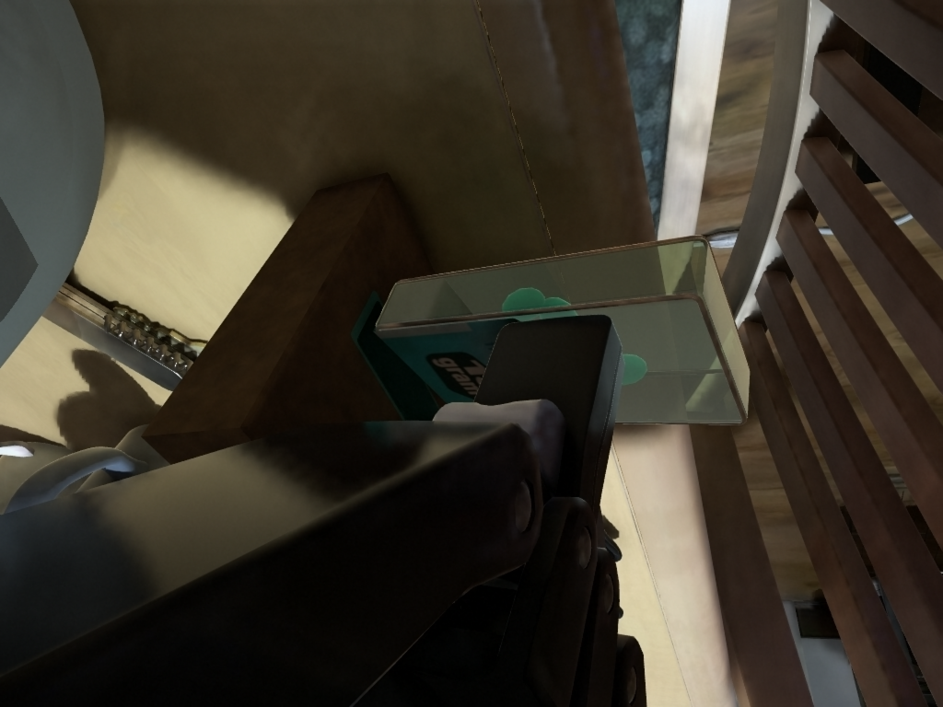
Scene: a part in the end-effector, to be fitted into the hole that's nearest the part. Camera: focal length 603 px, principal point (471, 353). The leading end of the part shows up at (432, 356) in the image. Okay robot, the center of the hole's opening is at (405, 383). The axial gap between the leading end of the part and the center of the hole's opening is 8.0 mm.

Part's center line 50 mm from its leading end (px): (630, 341)
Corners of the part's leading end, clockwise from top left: (392, 278), (481, 377), (467, 424), (370, 329)
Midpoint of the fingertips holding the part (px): (566, 338)
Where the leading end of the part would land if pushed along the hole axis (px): (403, 360)
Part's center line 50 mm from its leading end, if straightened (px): (640, 330)

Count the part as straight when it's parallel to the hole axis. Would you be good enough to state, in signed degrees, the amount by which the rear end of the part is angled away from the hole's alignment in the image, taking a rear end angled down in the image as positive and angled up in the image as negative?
+3°

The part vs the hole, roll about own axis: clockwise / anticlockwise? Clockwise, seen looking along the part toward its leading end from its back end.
Anticlockwise

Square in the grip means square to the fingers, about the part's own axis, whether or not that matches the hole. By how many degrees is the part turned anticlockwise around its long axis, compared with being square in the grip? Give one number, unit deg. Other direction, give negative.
10

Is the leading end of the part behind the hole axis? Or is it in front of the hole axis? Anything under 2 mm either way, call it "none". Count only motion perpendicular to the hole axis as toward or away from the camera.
none

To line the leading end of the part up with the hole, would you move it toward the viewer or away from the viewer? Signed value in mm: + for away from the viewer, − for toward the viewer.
-1

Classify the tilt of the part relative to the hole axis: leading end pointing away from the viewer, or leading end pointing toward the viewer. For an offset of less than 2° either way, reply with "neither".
Away

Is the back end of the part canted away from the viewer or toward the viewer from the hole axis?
Toward

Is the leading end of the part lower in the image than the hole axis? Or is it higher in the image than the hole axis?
Higher

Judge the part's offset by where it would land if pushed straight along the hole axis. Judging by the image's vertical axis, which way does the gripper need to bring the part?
Down
